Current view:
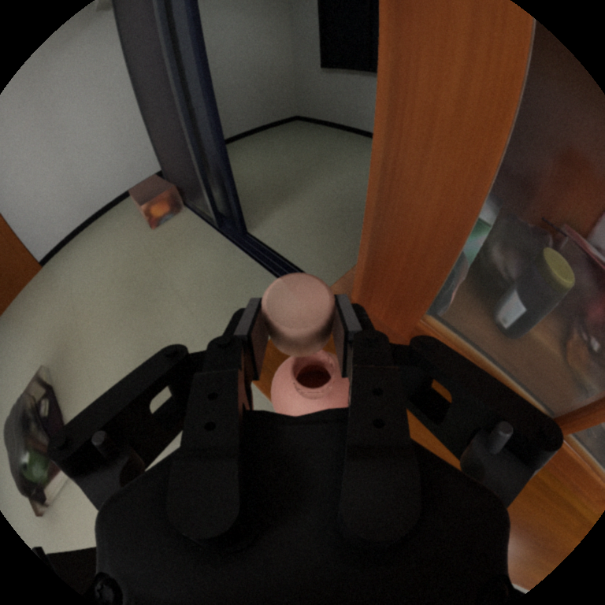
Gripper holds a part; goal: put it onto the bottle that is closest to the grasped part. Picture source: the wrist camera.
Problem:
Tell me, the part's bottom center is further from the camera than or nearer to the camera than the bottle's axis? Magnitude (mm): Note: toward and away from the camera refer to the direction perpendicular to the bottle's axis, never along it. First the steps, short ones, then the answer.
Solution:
Bottom at [300, 327], bottle at [313, 368]
Gap along the axis ≈ 36.3 mm
Pushed straight on, it lands at [303, 353]
Its miss has a component of 16.2 px further from the camera
Scale that way ≈ 1.43 px/mm
Offset = 16.2 / 1.43 = 11.3 mm
So: further, 11.3 mm

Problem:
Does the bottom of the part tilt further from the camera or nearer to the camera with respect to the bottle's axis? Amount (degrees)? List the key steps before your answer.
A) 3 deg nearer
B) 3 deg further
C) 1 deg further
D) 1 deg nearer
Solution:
Bottom at [300, 327]
20 mm back along its center line: [298, 308]
If it were straight, that would be at [297, 306]
The difference has a component of 2.2 px nearer to the camera
At about 1.8 px/mm, that's 2.2 / 1.8 = 1.2 mm
Its back end leans asin(1.2 / 20) = 3° that way, so its bottom points further from the camera
So: B

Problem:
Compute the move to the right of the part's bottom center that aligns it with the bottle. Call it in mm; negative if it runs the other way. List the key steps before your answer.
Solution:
Bottom at [300, 327], bottle at [313, 368]
Gap along the axis ≈ 36.3 mm
Pushed straight on, it lands at [303, 353]
Its miss has a component of 8.0 px to the left
Scale that way ≈ 1.55 px/mm
Offset = 8.0 / 1.55 = 5.2 mm
So: 5.2
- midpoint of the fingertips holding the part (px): [299, 319]
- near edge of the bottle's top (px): [315, 391]
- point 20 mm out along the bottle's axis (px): [312, 357]
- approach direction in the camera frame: [0.05, 0.56, 0.83]
